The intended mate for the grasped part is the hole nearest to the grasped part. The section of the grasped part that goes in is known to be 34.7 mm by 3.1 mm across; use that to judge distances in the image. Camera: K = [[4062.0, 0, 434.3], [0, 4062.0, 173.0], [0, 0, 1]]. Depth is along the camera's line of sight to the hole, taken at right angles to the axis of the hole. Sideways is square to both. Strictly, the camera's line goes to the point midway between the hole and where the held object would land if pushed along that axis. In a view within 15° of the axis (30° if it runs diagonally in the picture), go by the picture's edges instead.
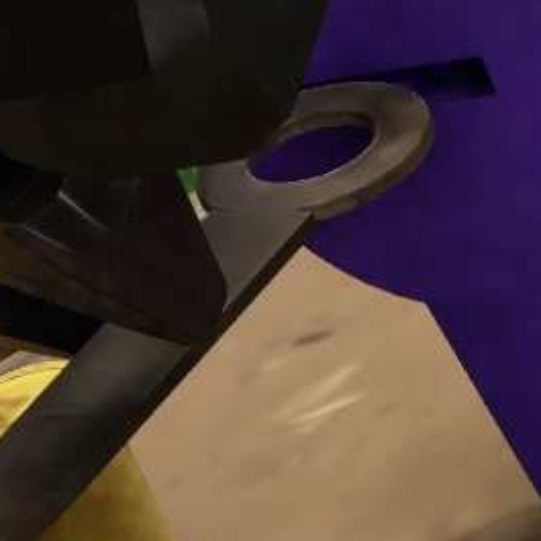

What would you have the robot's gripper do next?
Twist the grasped part 9 degrees counterclockwise, as seen from its back end. Move the grasped part 2.6 mm right and 2.5 mm towards the camera. Then slide it straight in.
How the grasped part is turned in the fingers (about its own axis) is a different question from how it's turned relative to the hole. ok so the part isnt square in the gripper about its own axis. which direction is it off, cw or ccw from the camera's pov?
cw
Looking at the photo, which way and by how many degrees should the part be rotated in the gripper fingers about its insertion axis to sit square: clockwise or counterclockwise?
counterclockwise, 10°
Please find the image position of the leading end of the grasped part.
[372, 88]
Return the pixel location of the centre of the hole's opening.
[393, 90]
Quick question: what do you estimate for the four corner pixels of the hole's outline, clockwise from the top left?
[293, 85], [480, 55], [497, 94], [310, 122]
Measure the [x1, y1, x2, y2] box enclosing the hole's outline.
[293, 55, 497, 122]
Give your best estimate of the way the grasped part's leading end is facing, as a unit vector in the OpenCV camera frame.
[0.47, -0.54, 0.70]
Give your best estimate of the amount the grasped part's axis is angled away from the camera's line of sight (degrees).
46 degrees
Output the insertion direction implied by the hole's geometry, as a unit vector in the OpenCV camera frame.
[0.47, -0.52, 0.71]
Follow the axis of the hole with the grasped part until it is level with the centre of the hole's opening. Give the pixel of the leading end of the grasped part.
[374, 86]
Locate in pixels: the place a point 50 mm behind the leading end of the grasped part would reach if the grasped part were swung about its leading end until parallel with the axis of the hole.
[215, 251]
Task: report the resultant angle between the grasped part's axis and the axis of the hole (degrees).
2 degrees
